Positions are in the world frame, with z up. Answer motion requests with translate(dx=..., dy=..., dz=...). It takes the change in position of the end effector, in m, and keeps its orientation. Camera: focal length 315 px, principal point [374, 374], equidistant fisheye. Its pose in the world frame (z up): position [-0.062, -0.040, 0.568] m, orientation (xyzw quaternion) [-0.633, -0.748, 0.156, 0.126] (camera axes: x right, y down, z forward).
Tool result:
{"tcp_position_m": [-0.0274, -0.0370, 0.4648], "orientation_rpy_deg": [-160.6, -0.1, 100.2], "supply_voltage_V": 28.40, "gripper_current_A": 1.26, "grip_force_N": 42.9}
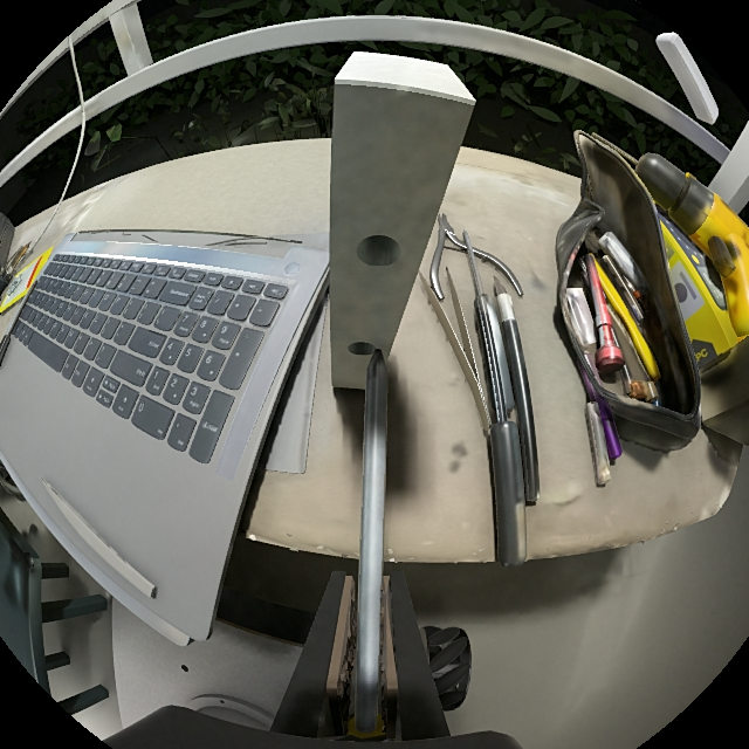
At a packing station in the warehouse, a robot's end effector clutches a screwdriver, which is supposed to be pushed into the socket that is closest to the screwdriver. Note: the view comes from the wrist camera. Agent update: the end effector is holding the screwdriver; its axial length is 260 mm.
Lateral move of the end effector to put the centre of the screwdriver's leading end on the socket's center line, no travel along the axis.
translate(dx=0.0008, dy=-0.0061, dz=-0.0023)

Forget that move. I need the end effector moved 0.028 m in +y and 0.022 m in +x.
translate(dx=0.0220, dy=0.0280, dz=0.0000)
